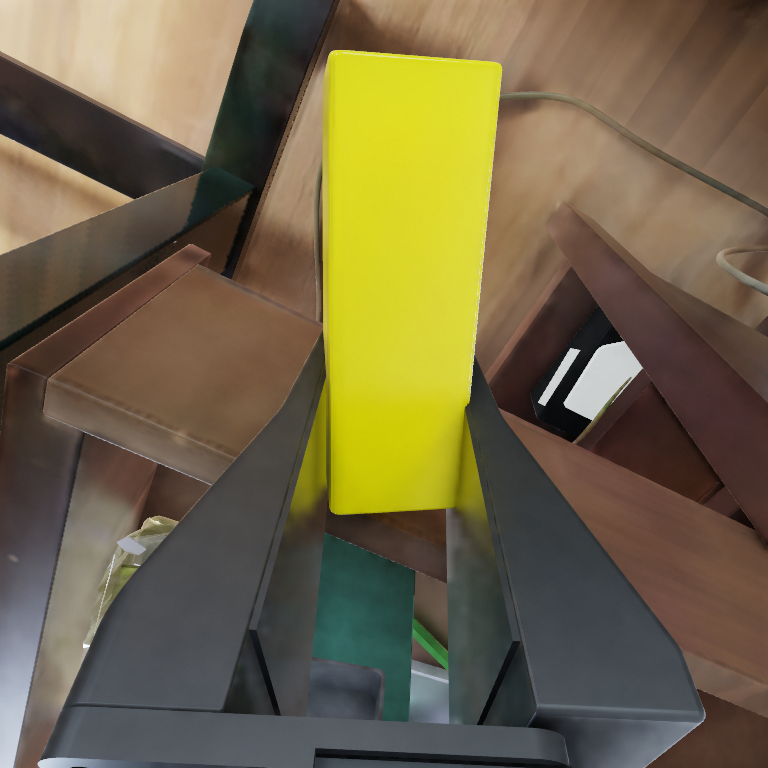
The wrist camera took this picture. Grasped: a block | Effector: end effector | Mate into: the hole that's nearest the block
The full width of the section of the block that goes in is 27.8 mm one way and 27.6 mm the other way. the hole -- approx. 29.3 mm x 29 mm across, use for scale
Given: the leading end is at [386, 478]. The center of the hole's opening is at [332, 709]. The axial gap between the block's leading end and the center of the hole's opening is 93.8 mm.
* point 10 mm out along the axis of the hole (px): [335, 692]
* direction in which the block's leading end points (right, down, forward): [-0.04, 0.93, 0.37]
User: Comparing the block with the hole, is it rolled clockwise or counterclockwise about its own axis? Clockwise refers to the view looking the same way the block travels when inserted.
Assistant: counterclockwise
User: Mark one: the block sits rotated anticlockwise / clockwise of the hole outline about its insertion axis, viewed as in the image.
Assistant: anticlockwise
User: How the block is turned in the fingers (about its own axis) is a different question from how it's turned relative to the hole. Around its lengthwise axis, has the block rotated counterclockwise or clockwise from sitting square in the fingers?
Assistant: counterclockwise
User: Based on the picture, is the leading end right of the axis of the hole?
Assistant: yes
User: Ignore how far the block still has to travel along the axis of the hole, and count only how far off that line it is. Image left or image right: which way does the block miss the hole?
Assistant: Image right
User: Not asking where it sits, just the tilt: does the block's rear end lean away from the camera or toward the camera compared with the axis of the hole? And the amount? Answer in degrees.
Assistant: away, 9 deg
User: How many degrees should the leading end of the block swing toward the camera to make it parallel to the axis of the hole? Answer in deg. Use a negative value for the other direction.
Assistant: -9
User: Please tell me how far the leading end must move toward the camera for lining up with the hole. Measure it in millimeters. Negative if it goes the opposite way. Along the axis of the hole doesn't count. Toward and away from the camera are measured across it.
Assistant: 4
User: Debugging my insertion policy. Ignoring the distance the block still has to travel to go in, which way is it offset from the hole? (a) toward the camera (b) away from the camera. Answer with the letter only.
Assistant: b
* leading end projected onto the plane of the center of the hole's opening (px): [344, 700]
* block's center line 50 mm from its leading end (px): [397, 255]
